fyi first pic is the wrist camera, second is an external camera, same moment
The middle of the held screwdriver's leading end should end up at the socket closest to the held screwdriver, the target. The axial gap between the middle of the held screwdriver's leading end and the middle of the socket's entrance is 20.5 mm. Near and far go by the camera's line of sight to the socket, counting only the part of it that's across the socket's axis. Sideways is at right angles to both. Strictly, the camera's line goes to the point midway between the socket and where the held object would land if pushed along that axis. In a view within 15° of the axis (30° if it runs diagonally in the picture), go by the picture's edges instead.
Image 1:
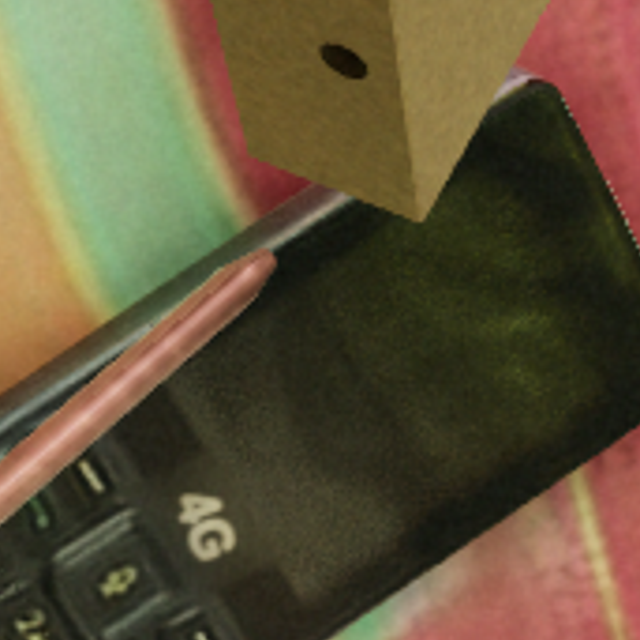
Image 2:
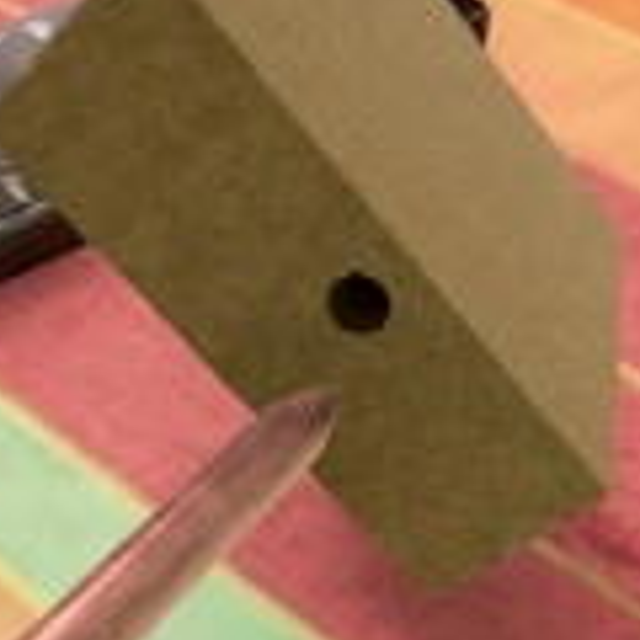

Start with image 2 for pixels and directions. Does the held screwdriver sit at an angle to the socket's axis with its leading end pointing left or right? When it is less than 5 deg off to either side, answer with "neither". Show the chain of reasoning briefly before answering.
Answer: Leading end at (324, 401)
10 mm back along its center line: (230, 494)
If it were straight, that would be at (278, 491)
The difference has a component of 41.5 px left
At about 19.59 px/mm, that's 41.5 / 19.59 = 2.1 mm
Its rear end leans asin(2.1 / 10) = 12° that way, so its leading end points right
Answer: right
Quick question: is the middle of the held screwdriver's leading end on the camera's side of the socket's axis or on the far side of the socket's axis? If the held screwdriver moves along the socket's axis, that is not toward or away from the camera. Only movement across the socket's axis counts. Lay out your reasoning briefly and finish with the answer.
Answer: Image 2: leading end at (324, 401), socket at (358, 304)
Image 1: leading end at (268, 256), socket at (343, 61)
Let g be the gap along the axis, d the offset away from image 2's camera, and s the offset to the right in image 2
s ≈ 1.0 mm
In image 2 it looks 5.8 mm out along the axis: 0.44 g + 0.9 d - 0.01 s = 5.8
In image 1 it looks 17.3 mm out along the axis: 0.89 g + 0.32 d + 0.33 s = 17.3
Solving: g = 20.3 mm, d = -3.5 mm
Answer: camera's side
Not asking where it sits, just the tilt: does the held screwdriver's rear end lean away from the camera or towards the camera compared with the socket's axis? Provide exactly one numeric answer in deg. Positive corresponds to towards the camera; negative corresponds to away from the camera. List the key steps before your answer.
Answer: Leading end at (324, 401)
10 mm back along its center line: (230, 494)
If it were straight, that would be at (278, 491)
The difference has a component of 29.8 px away from the camera
At about 15.5 px/mm, that's 29.8 / 15.5 = 1.9 mm
Its rear end leans asin(1.9 / 10) = 11° that way, so its leading end points towards the camera
Answer: -11
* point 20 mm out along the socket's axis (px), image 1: (236, 240)
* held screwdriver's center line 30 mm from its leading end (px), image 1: (16, 478)
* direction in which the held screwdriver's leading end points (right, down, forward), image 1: [0.72, -0.63, 0.28]
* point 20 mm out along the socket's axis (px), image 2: (289, 432)
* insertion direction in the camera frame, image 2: [0.16, -0.56, 0.81]
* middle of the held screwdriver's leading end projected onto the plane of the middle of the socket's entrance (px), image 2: (389, 274)
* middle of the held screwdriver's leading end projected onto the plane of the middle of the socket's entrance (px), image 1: (378, 71)
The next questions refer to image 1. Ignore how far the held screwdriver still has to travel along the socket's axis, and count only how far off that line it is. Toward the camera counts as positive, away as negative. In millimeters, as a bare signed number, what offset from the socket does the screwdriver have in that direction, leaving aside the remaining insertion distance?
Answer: 1.7
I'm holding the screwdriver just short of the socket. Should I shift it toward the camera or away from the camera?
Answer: I should shift it away from the camera.
